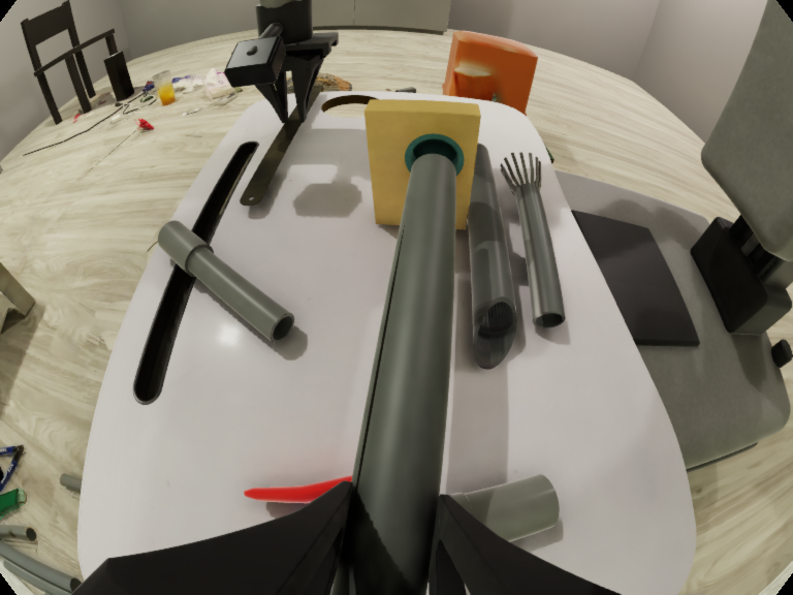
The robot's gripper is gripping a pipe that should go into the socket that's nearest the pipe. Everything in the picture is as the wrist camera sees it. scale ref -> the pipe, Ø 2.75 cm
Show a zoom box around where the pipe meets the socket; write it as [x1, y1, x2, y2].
[340, 100, 560, 320]
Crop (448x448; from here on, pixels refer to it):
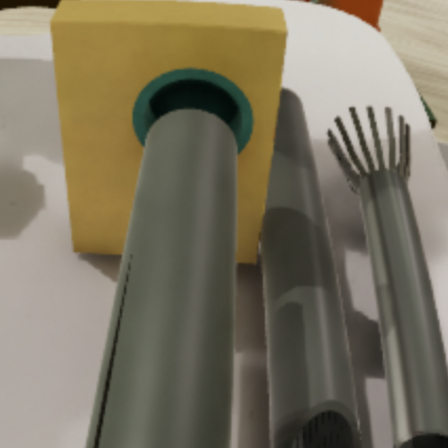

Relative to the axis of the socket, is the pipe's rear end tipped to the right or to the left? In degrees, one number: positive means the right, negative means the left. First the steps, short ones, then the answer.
Leading end at (191, 147)
50 mm back along its center line: (180, 253)
If it were straight, that would be at (183, 256)
The difference has a component of 3.2 px to the left
At about 4.06 px/mm, that's 3.2 / 4.06 = 0.8 mm
Its rear end leans asin(0.8 / 50) = 1° that way, so its leading end points to the right
So: -1

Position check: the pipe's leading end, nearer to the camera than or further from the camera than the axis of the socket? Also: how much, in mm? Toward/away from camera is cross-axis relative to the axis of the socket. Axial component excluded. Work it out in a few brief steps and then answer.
Leading end at (191, 147), socket at (192, 121)
Gap along the axis ≈ 18.7 mm
Pushed straight in, it lands at (193, 117)
Its miss has a component of 4.2 px nearer to the camera
Scale that way ≈ 2.61 px/mm
Offset = 4.2 / 2.61 = 1.6 mm
So: nearer, 1.6 mm
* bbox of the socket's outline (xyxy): [144, 78, 241, 161]
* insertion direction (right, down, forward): [0.12, -0.81, 0.58]
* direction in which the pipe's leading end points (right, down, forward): [0.13, -0.79, 0.59]
